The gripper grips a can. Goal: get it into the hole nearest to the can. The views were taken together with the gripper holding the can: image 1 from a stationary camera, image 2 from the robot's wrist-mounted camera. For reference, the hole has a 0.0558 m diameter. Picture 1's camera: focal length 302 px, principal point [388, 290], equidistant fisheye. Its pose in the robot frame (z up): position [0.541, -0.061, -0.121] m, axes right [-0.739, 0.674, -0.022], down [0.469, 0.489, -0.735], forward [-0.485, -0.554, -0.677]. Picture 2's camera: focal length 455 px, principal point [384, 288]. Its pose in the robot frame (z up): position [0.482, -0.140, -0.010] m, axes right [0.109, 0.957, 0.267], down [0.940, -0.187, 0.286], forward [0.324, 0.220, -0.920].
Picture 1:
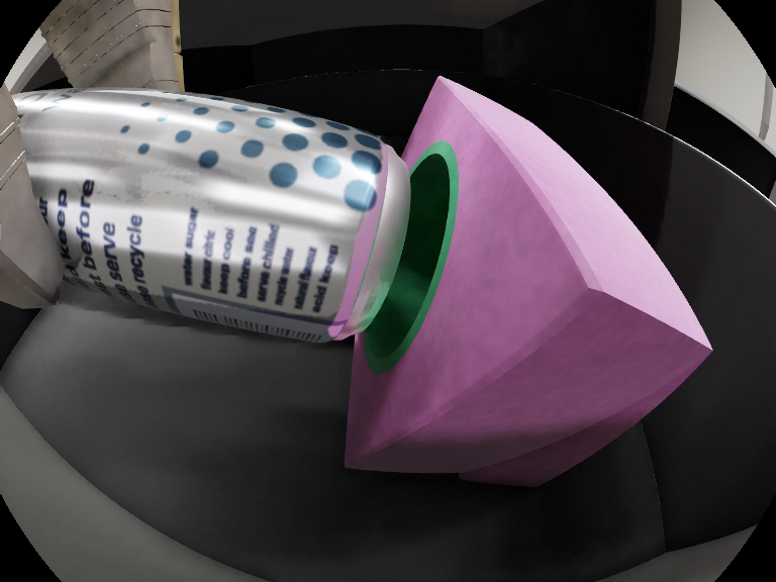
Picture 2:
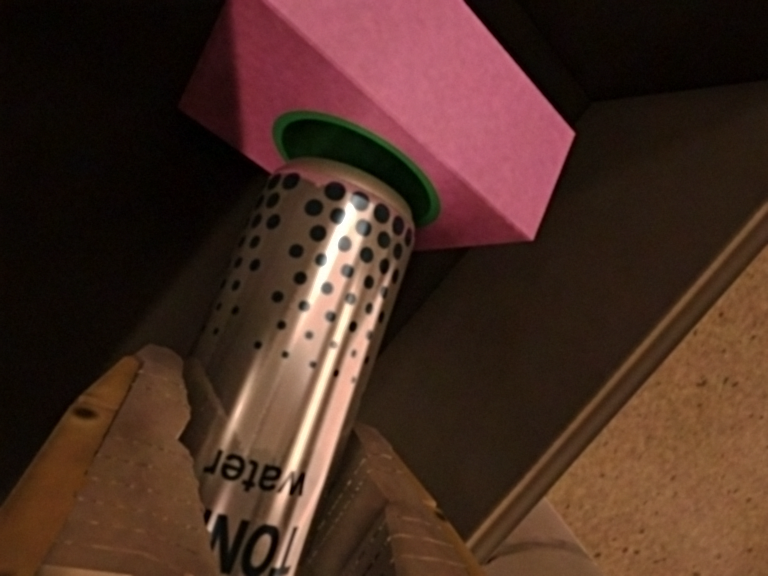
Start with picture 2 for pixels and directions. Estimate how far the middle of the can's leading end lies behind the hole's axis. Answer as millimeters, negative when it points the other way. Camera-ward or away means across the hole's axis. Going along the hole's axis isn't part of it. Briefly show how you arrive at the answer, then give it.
Picture 2: leading end at [347, 195], hole at [355, 177]
Picture 1: leading end at [373, 245], hole at [399, 253]
Let g be the gap along the axis, d the offset away from picture 2's camera, and s the offset to the right in picture 2
s ≈ 0.6 mm
In picture 2 it looks 6.5 mm out along the axis: 0.91 g + 0.42 d = 6.5
In picture 1 it looks -0.3 mm across the axis (down is positive): 0.94 d + 0.34 s = -0.3
Solving: g = 7.4 mm, d = -0.5 mm
Answer: -0.5
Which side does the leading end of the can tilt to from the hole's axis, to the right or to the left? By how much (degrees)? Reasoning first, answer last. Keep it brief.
Leading end at [347, 195]
50 mm back along its center line: [293, 335]
If it were straight, that would be at [278, 328]
The difference has a component of 16.9 px to the right
At about 3.24 px/mm, that's 16.9 / 3.24 = 5.2 mm
Its tail end leans asin(5.2 / 50) = 6° that way, so its leading end points to the left
Answer: left, 6 deg
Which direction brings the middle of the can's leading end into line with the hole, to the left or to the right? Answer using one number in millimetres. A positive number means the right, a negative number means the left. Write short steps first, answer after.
Leading end at [347, 195], hole at [355, 177]
Gap along the axis ≈ 7.4 mm
Pushed straight in, it lands at [357, 177]
Its miss has a component of 1.8 px to the right
Scale that way ≈ 2.96 px/mm
Offset = 1.8 / 2.96 = 0.6 mm
Answer: -0.6
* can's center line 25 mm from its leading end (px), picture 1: [277, 221]
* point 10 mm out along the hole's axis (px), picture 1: [362, 243]
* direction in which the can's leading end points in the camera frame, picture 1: [0.92, 0.20, 0.34]
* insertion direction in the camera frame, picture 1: [0.94, 0.24, 0.25]
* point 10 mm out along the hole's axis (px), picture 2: [342, 201]
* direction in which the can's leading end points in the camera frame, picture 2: [0.32, -0.92, 0.24]
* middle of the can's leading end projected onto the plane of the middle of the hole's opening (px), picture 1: [400, 253]
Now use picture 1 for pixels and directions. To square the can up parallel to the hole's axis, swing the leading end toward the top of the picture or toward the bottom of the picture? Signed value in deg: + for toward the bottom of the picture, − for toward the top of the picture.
1
